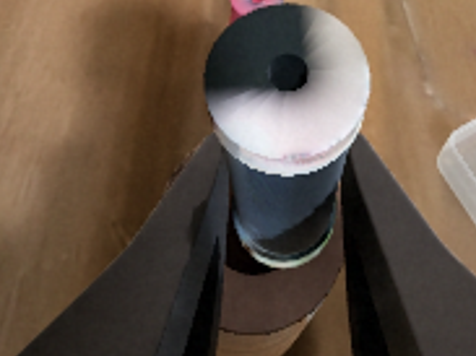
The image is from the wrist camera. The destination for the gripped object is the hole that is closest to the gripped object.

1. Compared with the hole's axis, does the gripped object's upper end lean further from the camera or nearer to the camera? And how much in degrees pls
Nearer, 5.8°
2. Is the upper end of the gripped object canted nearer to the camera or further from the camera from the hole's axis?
Nearer
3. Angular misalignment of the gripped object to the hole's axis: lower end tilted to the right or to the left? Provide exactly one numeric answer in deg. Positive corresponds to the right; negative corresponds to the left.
5.5
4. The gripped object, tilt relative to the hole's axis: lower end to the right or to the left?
Right
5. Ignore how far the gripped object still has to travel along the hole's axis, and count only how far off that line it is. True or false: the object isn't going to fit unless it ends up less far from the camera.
False
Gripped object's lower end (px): (284, 209)
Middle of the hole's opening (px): (254, 218)
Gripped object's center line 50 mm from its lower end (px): (286, 110)
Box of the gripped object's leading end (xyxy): [233, 157, 334, 268]
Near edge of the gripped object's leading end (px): (267, 266)
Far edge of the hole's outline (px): (271, 170)
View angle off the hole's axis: 17.8°
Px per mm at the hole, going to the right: 4.6
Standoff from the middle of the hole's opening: 15.7 mm
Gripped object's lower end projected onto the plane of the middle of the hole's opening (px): (275, 234)
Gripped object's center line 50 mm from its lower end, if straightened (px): (329, 89)
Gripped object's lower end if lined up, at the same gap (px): (262, 192)
